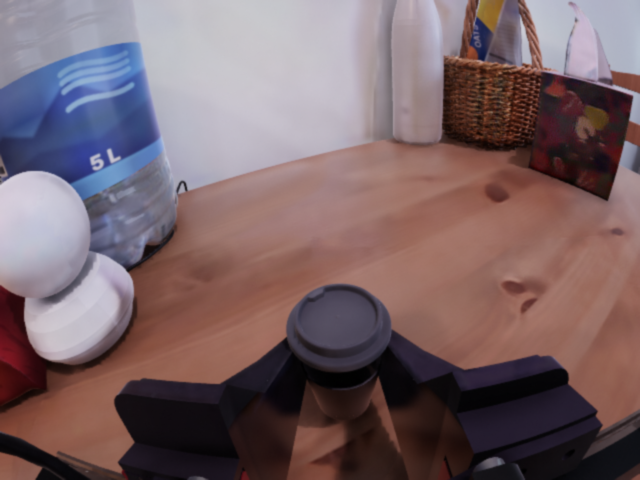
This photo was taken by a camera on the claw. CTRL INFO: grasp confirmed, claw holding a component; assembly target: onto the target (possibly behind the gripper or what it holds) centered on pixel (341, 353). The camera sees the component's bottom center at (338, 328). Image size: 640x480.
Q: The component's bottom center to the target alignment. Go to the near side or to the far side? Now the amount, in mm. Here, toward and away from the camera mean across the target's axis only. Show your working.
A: Bottom at (338, 328), target at (341, 353)
Gap along the axis ≈ 11.6 mm
Pushed straight on, it lands at (340, 347)
Its miss has a component of 6.6 px to the far side
Scale that way ≈ 2.16 px/mm
Offset = 6.6 / 2.16 = 3.1 mm
Answer: near side, 3.1 mm
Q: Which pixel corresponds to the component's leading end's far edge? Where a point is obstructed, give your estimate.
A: (336, 291)
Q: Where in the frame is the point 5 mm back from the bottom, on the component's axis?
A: (338, 319)
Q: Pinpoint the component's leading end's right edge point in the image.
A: (390, 323)
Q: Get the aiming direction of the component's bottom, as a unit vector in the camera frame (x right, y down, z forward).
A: [0.08, 0.81, 0.58]
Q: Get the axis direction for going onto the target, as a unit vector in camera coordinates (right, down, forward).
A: [0.09, 0.82, 0.57]
